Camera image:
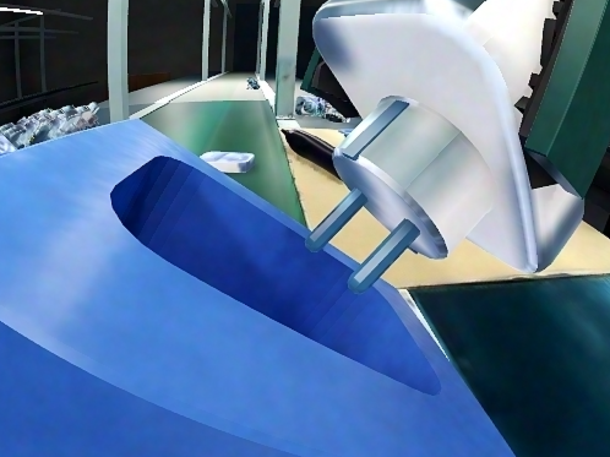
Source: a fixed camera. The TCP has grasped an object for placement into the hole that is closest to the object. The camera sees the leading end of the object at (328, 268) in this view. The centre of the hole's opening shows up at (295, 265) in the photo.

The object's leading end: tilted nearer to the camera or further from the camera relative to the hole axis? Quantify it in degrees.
Nearer, 13°
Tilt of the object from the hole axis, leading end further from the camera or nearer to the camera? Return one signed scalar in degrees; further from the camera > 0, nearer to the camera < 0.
-13
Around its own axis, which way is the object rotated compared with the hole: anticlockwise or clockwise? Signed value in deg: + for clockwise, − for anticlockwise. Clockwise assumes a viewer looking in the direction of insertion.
-19
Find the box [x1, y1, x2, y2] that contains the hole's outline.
[83, 149, 458, 408]
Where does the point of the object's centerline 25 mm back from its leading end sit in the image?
(402, 191)
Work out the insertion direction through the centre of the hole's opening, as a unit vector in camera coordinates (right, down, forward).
[-0.61, 0.76, 0.24]
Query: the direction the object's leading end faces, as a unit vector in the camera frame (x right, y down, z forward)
[-0.69, 0.72, 0.01]
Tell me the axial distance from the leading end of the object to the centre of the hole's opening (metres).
0.0043 m
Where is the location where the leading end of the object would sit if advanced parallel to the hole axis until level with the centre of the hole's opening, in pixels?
(316, 282)
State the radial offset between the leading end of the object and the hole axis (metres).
0.0063 m
